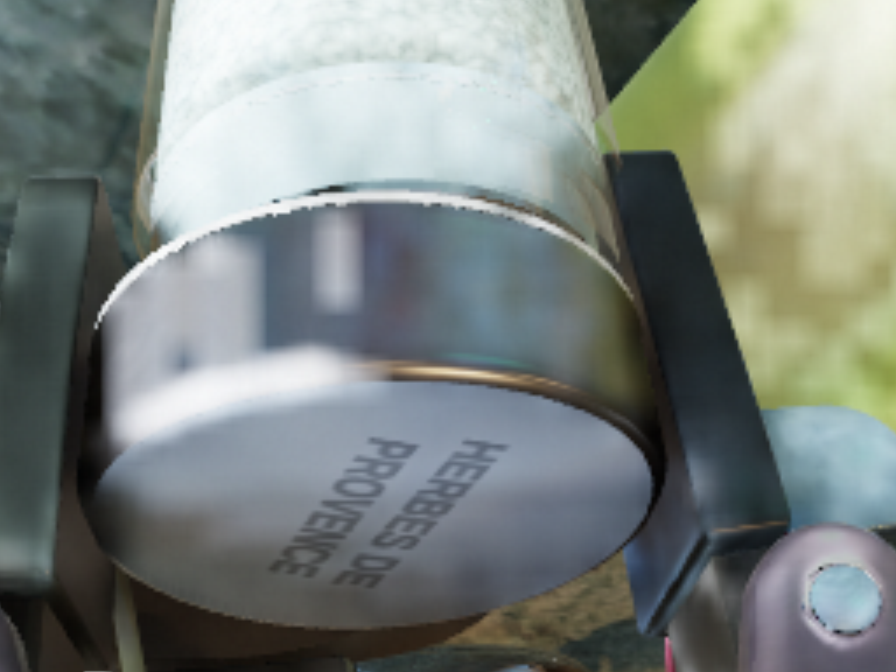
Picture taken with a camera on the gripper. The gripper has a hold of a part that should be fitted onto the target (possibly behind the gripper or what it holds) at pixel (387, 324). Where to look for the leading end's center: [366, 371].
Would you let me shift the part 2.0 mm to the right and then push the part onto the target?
No. Swing the part's tail end 3.6° away from the viewer, pivoting on its leading end. Then make that move, and guide it straight on.

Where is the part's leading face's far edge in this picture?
[375, 496]

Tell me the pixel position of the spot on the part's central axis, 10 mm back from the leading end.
[371, 478]

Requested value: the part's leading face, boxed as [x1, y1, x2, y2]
[92, 186, 638, 496]

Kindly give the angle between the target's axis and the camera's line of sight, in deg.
58.0°

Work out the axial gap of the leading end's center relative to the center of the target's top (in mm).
4.3 mm

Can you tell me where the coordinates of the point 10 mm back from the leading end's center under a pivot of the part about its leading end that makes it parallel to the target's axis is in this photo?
[372, 481]
